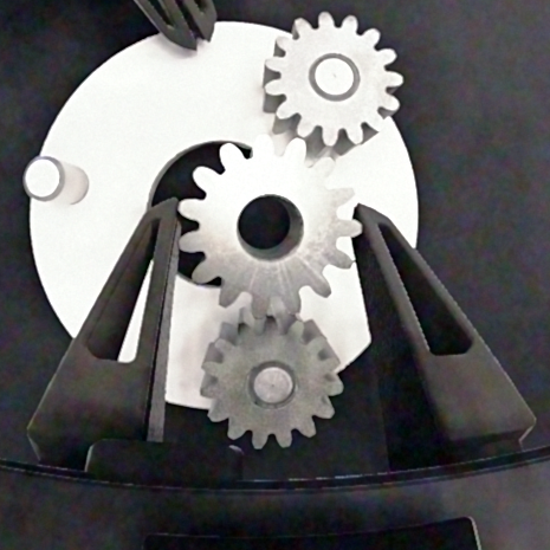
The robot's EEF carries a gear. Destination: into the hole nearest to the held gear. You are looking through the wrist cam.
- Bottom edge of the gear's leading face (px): (263, 297)
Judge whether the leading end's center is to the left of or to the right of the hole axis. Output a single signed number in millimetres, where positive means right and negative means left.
14
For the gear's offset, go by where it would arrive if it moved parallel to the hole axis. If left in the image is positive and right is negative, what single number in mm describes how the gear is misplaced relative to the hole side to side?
-14 mm
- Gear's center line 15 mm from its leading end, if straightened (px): (265, 222)
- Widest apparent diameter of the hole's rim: 149 px
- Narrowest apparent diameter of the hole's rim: 147 px
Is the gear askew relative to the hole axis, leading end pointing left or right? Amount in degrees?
Left, 2 degrees
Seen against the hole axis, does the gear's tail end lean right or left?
Right
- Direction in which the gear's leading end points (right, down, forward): [-0.01, -0.01, 1.00]
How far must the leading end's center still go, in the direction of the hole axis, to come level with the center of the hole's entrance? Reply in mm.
Unclear from nearly end-on: probably 22 to 40 mm. A side view would settle it.
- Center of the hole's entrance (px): (219, 214)
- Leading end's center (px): (263, 222)
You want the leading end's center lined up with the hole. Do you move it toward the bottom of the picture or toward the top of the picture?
Up
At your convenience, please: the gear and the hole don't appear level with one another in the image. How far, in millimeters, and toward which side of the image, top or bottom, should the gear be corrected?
Toward the top, 3 mm
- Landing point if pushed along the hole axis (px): (261, 223)
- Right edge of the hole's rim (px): (294, 214)
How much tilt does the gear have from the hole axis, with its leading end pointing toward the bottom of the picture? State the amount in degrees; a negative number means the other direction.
-3
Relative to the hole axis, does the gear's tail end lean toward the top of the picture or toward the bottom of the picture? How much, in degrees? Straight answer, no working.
Down, 3 degrees
